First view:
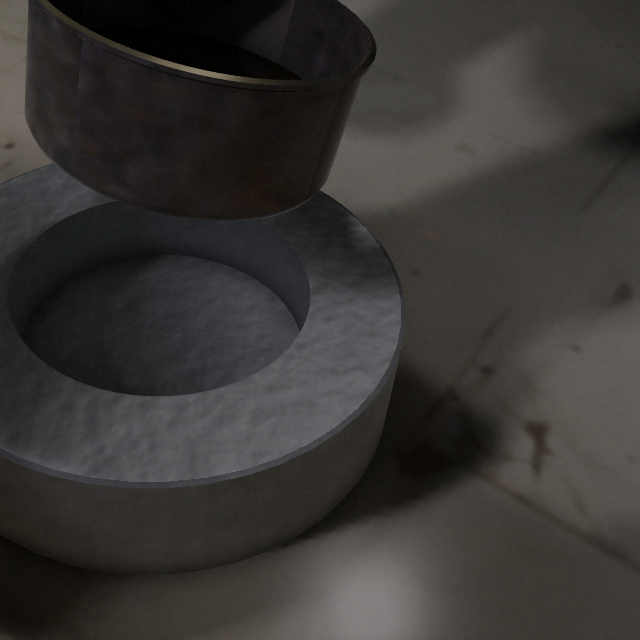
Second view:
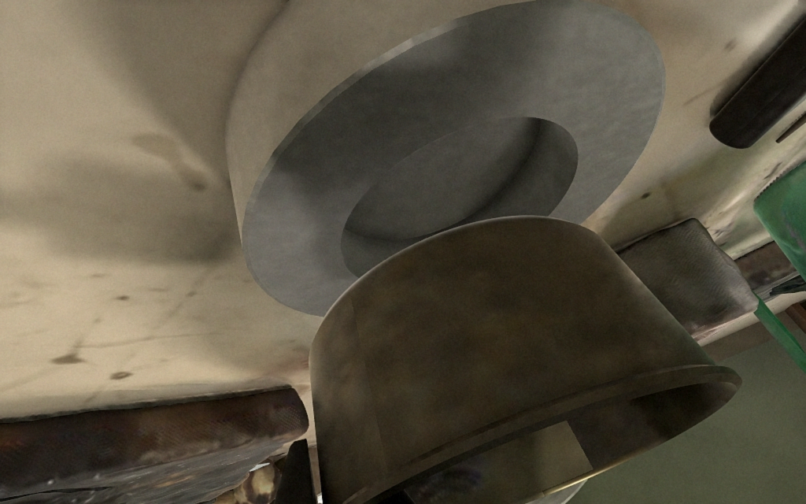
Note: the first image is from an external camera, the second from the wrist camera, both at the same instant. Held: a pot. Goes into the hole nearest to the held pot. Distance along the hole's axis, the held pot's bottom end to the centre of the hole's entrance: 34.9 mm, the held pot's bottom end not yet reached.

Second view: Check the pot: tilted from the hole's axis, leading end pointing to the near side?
No

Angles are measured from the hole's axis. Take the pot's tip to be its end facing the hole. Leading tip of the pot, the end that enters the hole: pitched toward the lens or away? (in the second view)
Away

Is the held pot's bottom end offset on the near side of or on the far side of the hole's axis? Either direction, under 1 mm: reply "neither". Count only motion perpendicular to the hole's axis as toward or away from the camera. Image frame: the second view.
Near side

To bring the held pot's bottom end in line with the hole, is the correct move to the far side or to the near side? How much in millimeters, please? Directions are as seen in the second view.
13 mm to the far side
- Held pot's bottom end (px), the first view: (181, 142)
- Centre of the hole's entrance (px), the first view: (162, 285)
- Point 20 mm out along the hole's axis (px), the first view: (161, 227)
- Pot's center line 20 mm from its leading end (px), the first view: (194, 72)
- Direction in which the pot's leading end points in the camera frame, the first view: [-0.25, 0.77, 0.59]
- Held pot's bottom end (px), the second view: (460, 322)
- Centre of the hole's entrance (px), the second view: (461, 220)
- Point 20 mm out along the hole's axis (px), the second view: (487, 270)
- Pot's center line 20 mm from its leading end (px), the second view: (491, 393)
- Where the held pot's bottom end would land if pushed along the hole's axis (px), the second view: (414, 221)
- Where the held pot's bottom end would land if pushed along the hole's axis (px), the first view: (181, 244)
